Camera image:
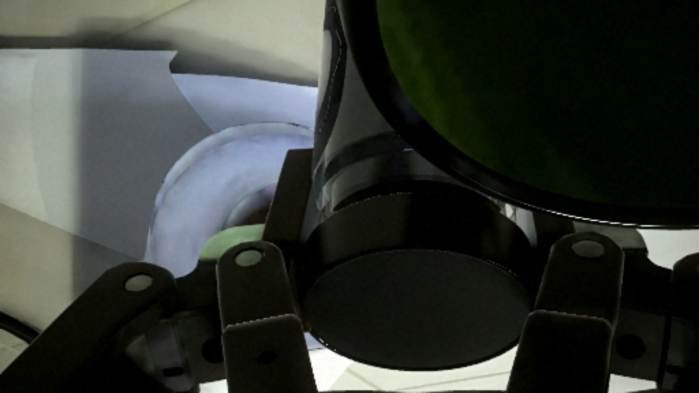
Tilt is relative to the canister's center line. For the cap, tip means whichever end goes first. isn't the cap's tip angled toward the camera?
no
